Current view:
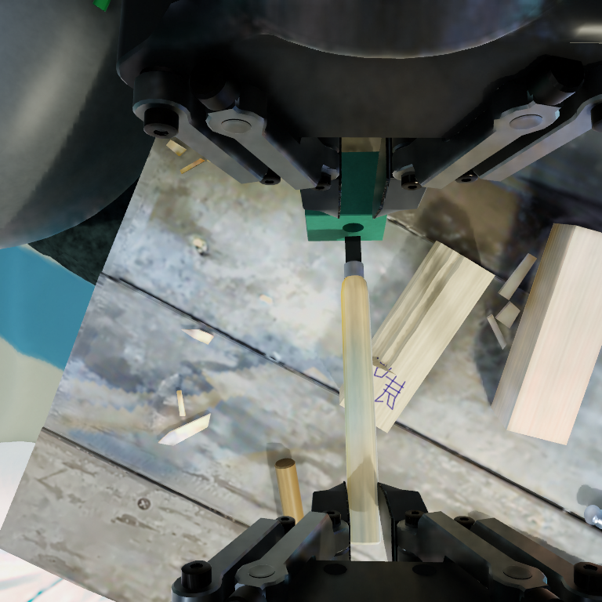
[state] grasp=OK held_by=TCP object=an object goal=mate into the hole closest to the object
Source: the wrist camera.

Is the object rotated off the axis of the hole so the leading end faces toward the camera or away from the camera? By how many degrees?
Toward, 1 degree

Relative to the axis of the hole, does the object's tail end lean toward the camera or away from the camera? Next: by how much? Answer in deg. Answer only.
Away, 1 degree

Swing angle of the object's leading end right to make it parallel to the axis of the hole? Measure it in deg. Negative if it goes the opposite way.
+1

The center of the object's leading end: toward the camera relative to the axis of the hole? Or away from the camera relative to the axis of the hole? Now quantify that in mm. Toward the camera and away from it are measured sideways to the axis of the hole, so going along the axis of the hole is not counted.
Away, 4.7 mm

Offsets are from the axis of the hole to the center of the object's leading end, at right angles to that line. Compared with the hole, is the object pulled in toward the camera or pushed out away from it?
Pushed out

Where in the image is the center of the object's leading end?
x=352, y=235

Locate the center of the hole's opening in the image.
x=353, y=227

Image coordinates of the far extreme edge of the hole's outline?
x=353, y=232

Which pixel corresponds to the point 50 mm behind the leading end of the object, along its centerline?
x=357, y=345

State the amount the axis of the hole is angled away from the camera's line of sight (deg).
64 degrees

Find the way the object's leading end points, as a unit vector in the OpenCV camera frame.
[-0.01, -0.95, 0.31]

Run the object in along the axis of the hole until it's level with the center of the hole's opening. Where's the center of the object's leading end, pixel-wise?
x=352, y=232
